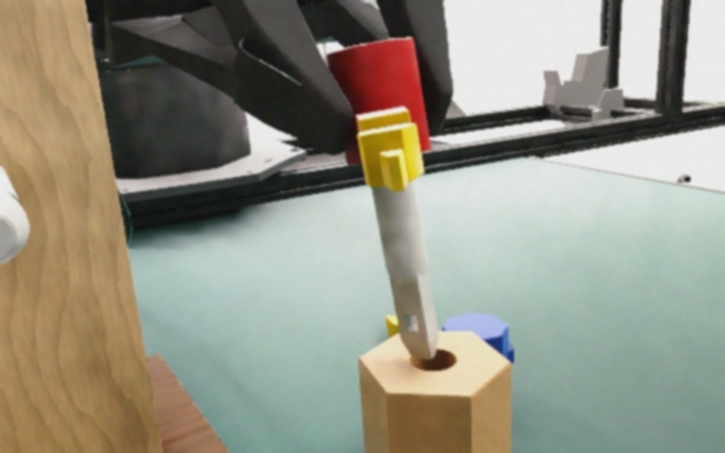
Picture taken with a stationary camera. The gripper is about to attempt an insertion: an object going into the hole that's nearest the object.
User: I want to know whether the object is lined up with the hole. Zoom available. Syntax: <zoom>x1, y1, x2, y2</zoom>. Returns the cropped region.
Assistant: <zoom>350, 220, 530, 400</zoom>
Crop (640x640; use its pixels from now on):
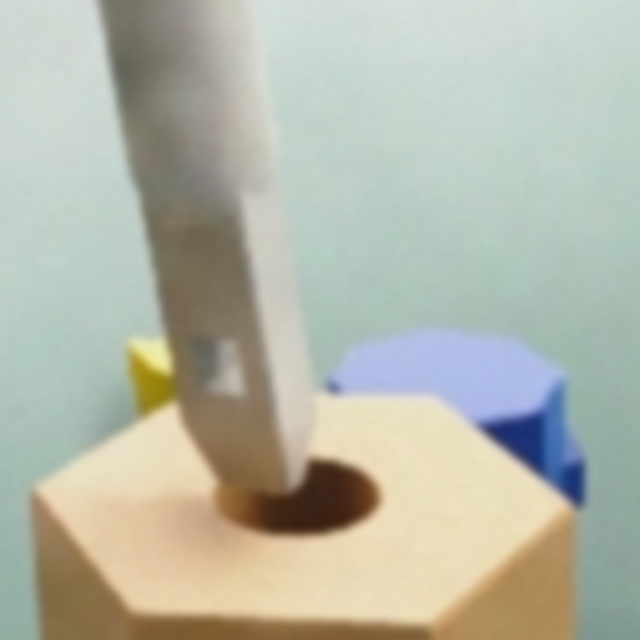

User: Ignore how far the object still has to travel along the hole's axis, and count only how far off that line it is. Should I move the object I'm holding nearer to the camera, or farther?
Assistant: I should move it farther.

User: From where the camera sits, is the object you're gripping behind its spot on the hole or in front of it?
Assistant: In front

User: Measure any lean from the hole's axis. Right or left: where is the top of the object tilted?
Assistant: left

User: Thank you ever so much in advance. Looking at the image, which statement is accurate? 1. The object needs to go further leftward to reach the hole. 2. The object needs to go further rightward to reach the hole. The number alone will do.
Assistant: 2

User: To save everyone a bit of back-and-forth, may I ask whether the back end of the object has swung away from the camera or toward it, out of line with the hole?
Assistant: Away

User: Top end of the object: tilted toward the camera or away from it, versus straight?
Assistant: Away
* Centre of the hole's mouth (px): [296, 495]
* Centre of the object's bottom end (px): [260, 486]
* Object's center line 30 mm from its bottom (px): [186, 67]
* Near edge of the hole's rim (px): [298, 537]
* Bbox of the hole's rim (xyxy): [211, 455, 381, 537]
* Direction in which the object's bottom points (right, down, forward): [0.18, 0.97, 0.19]
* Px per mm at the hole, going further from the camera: 7.0
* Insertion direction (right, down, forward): [0.06, 0.96, 0.28]
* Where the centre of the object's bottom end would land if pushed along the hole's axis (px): [261, 504]
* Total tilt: 8.6 degrees
